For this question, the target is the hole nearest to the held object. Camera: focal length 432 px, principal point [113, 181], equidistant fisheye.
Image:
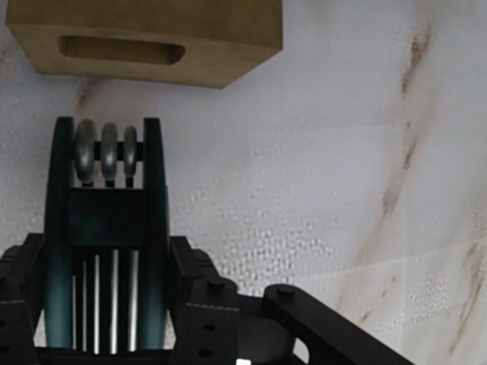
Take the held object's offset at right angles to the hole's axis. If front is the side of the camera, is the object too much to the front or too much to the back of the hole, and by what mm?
Too much to the front, 9.3 mm.

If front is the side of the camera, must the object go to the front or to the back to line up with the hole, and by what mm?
To the back, 9.3 mm.

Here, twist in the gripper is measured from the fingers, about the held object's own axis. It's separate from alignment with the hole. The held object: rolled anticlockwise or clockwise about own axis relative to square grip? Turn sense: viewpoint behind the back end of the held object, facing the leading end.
Anticlockwise

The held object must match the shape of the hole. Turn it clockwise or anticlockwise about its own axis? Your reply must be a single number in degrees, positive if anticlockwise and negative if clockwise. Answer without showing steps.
-3

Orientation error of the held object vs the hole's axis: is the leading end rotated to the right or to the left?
Left

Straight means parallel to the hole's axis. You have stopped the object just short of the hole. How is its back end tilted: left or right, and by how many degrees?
Right, 3°

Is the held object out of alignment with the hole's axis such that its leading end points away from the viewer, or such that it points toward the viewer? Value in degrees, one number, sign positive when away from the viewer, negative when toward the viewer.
0

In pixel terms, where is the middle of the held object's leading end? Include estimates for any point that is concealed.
[108, 117]

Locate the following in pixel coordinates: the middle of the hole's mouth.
[120, 50]

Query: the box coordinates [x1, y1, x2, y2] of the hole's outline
[53, 34, 190, 66]

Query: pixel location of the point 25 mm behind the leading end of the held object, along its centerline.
[107, 191]

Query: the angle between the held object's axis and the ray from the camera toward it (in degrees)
83

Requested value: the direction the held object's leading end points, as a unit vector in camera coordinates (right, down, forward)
[0.02, -1.00, -0.03]

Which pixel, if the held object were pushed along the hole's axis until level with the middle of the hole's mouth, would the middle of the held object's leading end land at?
[114, 43]
